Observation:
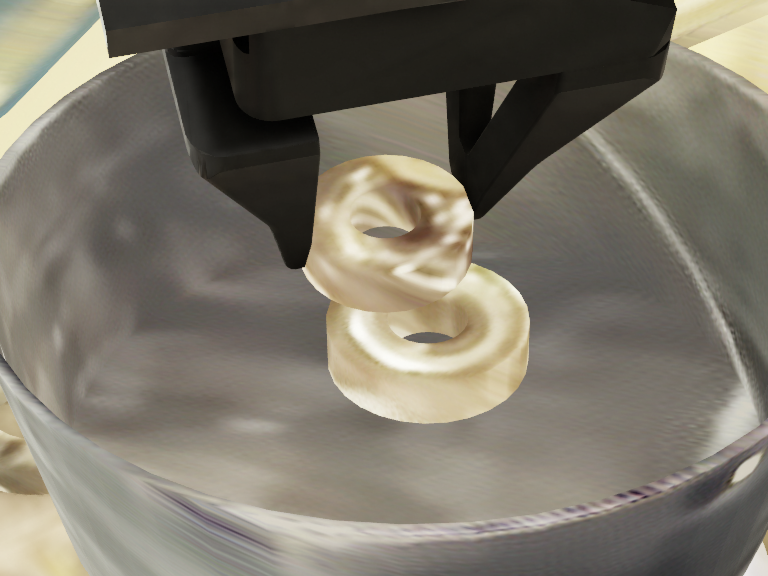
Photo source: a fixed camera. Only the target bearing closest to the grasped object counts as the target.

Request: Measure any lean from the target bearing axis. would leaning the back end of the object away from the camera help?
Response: yes
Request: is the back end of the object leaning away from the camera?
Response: no
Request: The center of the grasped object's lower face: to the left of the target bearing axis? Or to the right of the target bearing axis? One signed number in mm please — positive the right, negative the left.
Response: -8.1
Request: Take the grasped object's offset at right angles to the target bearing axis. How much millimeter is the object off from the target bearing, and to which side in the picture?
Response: 8.1 mm to the left
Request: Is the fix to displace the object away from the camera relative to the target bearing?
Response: No
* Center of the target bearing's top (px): [427, 317]
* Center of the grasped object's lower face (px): [385, 250]
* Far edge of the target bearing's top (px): [426, 256]
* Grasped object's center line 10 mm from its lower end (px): [385, 213]
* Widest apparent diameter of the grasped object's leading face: 172 px
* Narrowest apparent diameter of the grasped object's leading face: 119 px
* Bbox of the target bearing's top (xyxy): [326, 256, 529, 383]
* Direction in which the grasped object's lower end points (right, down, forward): [0.01, 0.71, 0.71]
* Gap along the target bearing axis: 12.0 mm
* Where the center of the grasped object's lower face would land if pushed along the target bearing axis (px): [386, 299]
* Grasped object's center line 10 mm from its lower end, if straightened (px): [385, 208]
